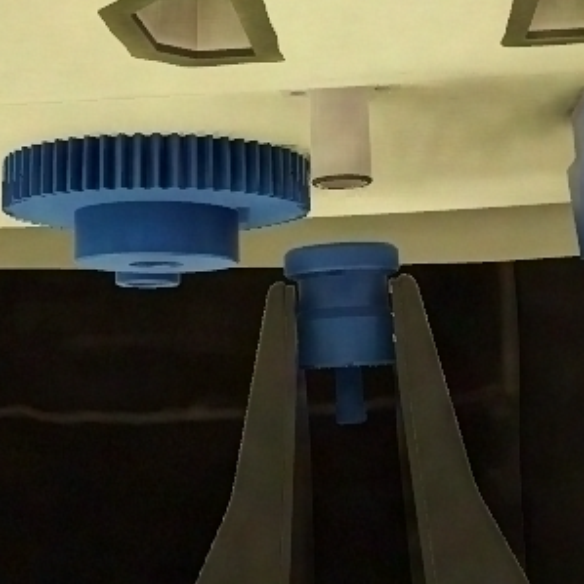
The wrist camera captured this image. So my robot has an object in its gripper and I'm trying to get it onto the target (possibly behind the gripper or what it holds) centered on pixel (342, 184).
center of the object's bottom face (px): (340, 249)
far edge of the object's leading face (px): (341, 256)
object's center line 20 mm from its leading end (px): (349, 404)
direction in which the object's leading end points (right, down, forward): [-0.05, -0.95, 0.30]
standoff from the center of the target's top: 9.7 mm
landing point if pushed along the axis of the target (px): (337, 175)
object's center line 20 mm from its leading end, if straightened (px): (346, 404)
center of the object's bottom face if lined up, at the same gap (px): (345, 254)

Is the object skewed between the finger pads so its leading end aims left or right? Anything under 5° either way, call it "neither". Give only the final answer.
neither

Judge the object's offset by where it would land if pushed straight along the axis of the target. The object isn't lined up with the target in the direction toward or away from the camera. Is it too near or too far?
Too near

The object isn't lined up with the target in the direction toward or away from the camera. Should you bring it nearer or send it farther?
Farther
